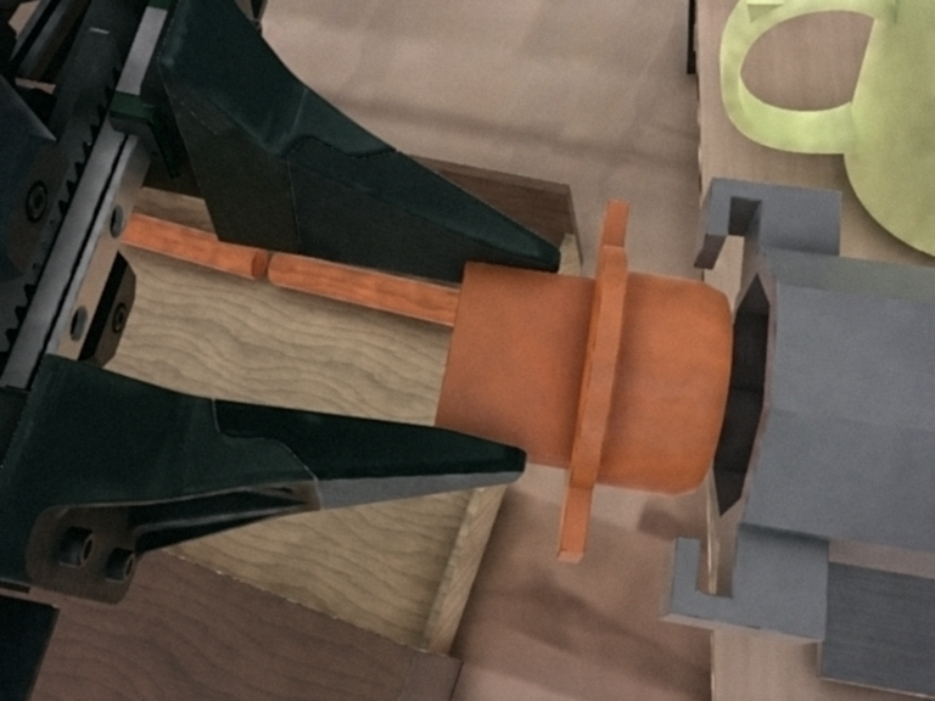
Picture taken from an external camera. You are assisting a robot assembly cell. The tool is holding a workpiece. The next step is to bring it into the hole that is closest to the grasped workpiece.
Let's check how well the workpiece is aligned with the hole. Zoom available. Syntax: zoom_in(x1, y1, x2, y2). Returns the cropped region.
zoom_in(400, 180, 900, 680)
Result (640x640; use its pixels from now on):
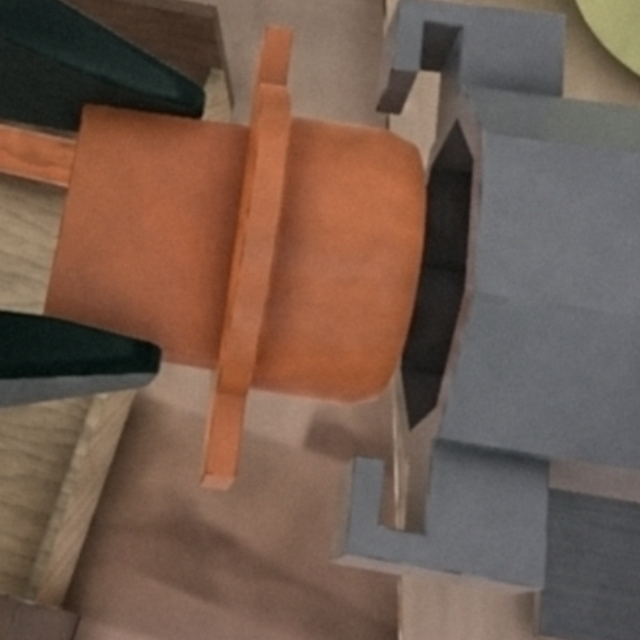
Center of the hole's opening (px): (433, 275)
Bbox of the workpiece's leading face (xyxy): [363, 140, 427, 403]
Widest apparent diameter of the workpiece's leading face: 266 px
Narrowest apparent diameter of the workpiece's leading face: 50 px
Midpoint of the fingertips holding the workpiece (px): (174, 238)
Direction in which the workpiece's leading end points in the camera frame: [0.98, 0.15, -0.09]
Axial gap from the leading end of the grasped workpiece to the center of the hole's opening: 5.2 mm
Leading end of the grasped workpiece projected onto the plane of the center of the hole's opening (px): (430, 277)
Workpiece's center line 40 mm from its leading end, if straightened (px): (106, 229)

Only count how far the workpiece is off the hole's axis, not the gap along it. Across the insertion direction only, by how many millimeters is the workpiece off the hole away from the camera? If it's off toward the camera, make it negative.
+1.9 mm

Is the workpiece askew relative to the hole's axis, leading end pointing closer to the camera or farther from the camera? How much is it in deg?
Farther, 2 deg
